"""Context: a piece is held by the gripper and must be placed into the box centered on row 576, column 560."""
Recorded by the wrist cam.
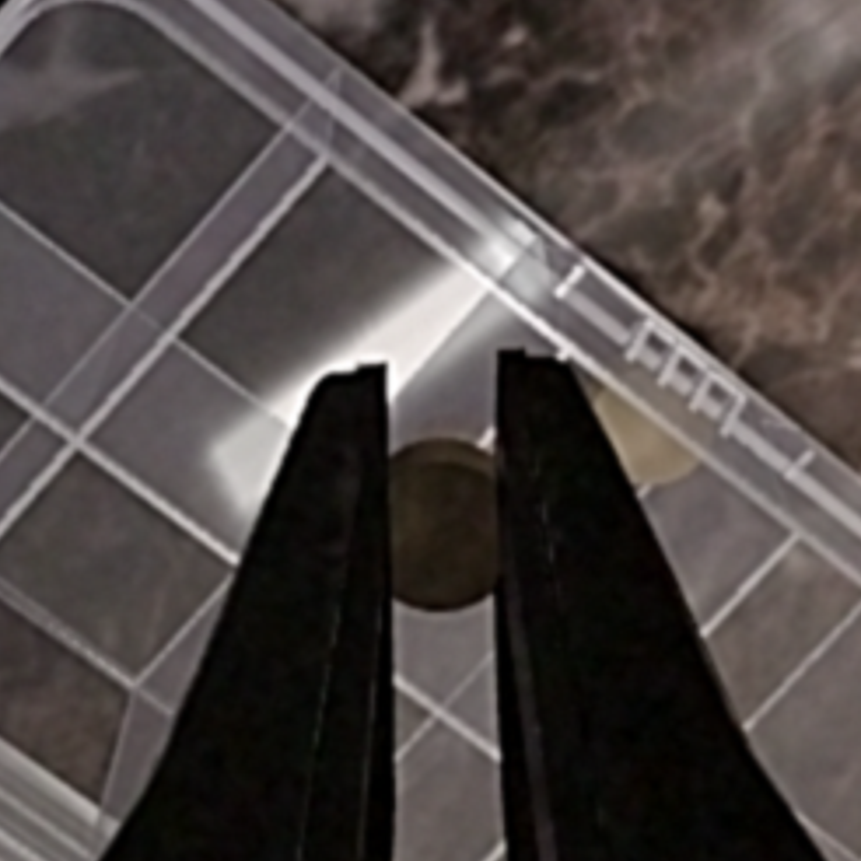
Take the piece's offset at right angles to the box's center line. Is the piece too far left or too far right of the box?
left

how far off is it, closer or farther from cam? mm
closer, 11.0 mm
